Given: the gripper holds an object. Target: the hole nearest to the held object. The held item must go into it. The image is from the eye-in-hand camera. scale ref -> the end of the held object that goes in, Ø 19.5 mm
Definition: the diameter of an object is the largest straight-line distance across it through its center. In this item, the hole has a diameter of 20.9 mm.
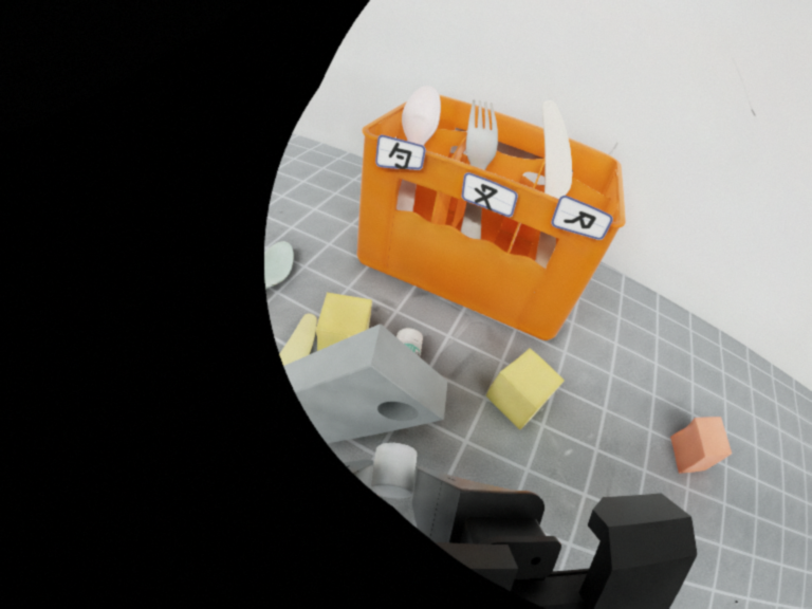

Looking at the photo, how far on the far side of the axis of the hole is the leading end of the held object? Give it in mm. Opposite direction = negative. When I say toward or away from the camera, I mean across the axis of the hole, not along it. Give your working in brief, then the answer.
Leading end at (396, 451), hole at (397, 411)
Gap along the axis ≈ 21.6 mm
Pushed straight in, it lands at (403, 412)
Its miss has a component of 0.0 px farther from the camera
Scale that way ≈ 0.89 px/mm
Offset = 0.0 / 0.89 = 0.0 mm
=> 0.0

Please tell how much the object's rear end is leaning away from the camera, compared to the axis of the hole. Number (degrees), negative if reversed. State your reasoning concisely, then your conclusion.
If it were straight, the object would be seen about 69° from end-on
It's seen about 65° from end-on
Its rear end leans 69 - 65 = 4° closer to the camera, so its leading end points farther from the camera
=> -4
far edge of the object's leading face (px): (395, 459)
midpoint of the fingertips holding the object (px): (396, 470)
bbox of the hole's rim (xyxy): [377, 401, 418, 420]
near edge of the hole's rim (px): (399, 401)
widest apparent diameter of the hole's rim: 41 px
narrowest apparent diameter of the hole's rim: 18 px
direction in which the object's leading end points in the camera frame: [0.11, -0.69, 0.72]
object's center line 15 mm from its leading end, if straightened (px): (391, 480)
